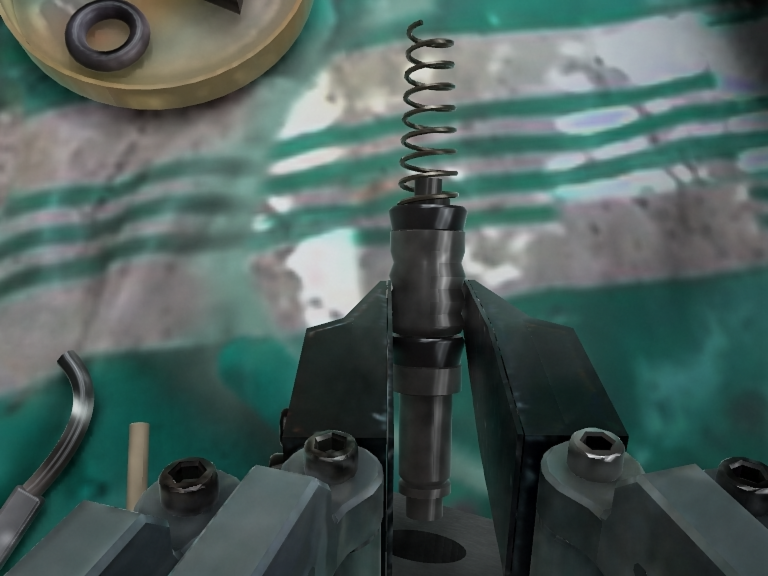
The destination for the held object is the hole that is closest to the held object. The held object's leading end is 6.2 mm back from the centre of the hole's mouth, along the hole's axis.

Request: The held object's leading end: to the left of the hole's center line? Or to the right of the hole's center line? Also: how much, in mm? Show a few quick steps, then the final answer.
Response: Leading end at x=424, y=514, hole at x=420, y=545
Gap along the axis ≈ 6.2 mm
Pushed straight in, it lands at x=419, y=548
Its miss has a component of 0.1 px left
Scale that way ≈ 5.47 px/mm
Offset = 0.1 / 5.47 = 0.0 mm
So: 0.0 mm
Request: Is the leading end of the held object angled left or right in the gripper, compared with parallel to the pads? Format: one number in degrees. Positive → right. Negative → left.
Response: 0
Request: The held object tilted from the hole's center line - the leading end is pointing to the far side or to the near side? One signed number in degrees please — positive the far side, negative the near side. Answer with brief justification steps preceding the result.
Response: If it were straight, the held object would be seen about 74° from end-on
It's seen about 71° from end-on
Its back end leans 74 - 71 = 3° to the near side, so its leading end points to the far side
So: 3
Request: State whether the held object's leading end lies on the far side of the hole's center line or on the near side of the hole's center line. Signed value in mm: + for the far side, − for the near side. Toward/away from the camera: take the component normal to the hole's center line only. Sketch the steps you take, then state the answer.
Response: Leading end at x=424, y=514, hole at x=420, y=545
Gap along the axis ≈ 6.2 mm
Pushed straight in, it lands at x=419, y=548
Its miss has a component of 3.2 px to the near side
Scale that way ≈ 1.83 px/mm
Offset = 3.2 / 1.83 = 1.7 mm
So: -1.7
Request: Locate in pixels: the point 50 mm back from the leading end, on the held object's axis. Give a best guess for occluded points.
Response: x=427, y=240
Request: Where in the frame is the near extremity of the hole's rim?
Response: x=418, y=561
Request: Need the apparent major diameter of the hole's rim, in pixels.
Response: 93 px
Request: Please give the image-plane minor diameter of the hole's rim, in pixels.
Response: 31 px
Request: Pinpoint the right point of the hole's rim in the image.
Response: x=466, y=552
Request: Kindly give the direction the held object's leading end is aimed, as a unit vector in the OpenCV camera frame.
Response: [-0.01, 1.00, 0.03]
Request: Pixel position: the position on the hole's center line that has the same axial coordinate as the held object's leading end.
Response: x=424, y=512
